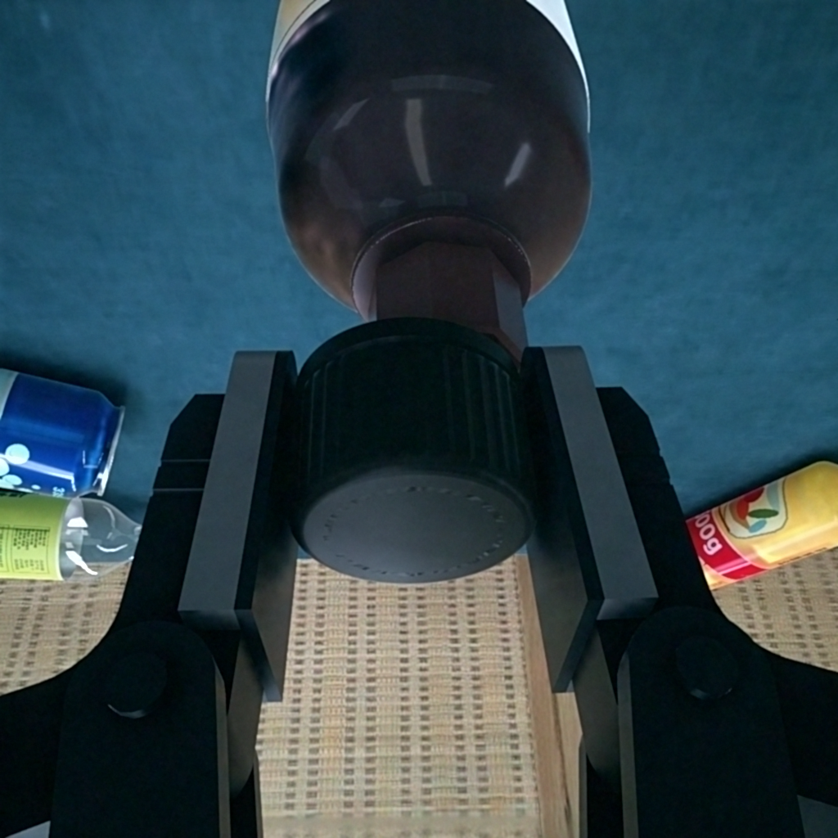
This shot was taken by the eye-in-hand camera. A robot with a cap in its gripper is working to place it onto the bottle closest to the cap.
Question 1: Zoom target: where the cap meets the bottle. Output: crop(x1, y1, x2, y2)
crop(120, 170, 640, 690)
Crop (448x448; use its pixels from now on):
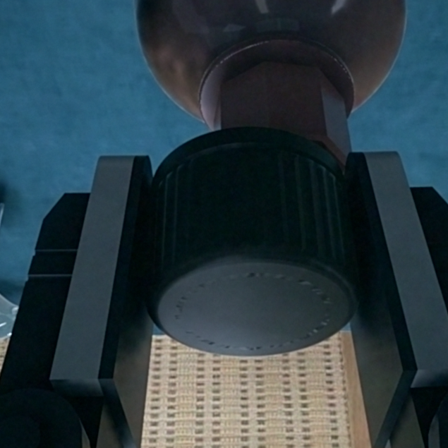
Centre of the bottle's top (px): (282, 177)
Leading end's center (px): (249, 197)
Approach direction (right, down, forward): [-0.03, -0.83, 0.56]
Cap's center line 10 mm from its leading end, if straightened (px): (250, 254)
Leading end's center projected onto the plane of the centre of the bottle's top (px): (247, 137)
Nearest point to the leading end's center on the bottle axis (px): (286, 234)
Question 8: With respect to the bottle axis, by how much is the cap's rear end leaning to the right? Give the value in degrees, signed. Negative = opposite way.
+1
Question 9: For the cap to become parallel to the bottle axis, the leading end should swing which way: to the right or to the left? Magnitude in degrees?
1 degree right
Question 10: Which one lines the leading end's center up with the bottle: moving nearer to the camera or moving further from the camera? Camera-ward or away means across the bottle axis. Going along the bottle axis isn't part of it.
Further
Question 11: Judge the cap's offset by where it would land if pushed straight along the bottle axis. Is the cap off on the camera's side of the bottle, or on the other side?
the camera's side
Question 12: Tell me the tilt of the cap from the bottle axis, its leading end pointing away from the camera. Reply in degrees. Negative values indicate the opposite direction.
+3
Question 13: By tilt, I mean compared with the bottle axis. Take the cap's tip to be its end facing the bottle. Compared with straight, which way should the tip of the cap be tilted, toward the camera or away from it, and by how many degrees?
Toward the camera, 3°
